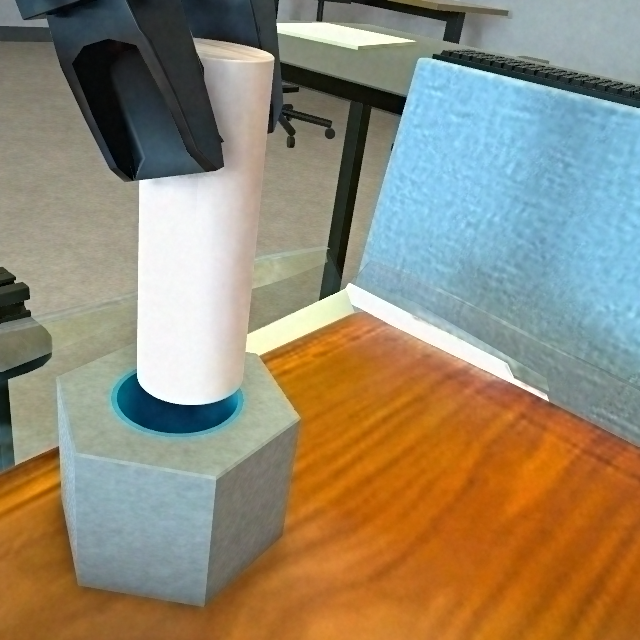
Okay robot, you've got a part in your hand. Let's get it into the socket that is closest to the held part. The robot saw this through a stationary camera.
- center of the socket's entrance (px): x=178, y=396
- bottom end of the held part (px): x=190, y=375
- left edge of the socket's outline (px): x=117, y=394
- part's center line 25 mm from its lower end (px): x=195, y=297
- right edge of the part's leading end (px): x=242, y=377
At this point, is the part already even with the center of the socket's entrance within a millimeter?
no
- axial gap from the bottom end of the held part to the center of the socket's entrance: 6 mm
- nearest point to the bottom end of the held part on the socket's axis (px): x=179, y=379
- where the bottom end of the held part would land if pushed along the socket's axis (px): x=189, y=391
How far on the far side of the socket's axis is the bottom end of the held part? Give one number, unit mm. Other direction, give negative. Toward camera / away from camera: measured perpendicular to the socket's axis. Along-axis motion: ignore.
3
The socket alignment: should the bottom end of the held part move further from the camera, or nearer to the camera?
nearer
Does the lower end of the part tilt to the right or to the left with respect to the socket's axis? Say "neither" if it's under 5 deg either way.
neither
